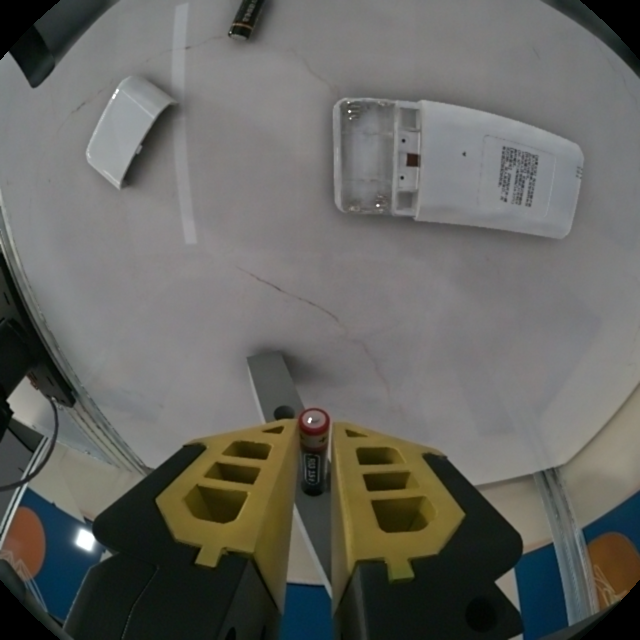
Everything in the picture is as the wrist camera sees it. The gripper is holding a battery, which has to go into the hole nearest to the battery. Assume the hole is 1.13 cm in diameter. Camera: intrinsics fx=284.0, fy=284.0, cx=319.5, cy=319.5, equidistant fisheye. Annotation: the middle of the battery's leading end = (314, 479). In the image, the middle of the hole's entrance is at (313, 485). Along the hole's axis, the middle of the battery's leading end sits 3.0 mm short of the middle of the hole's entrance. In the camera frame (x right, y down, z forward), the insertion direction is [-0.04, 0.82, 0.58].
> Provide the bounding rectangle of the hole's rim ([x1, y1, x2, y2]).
[300, 473, 326, 496]
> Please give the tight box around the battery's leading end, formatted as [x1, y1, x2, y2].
[302, 469, 325, 489]
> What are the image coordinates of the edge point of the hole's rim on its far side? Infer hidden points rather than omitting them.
(314, 473)
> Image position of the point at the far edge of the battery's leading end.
(314, 469)
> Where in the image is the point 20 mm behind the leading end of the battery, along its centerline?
(314, 456)
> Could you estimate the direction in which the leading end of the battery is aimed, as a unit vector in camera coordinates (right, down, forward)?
[-0.02, 0.85, 0.52]
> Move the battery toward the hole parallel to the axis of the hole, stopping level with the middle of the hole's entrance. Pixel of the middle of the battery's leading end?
(313, 482)
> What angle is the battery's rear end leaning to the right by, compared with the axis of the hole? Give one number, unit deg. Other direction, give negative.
-1
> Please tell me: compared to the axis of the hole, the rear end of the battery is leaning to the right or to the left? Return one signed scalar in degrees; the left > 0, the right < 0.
1
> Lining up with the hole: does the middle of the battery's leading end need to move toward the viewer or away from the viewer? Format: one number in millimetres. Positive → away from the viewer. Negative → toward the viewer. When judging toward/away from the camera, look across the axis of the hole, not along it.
-1.5
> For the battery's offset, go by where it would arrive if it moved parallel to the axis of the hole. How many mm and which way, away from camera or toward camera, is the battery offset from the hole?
1.5 mm away from the camera.
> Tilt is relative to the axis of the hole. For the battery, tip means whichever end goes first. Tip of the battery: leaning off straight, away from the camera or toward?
Toward
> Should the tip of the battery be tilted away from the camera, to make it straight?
Yes
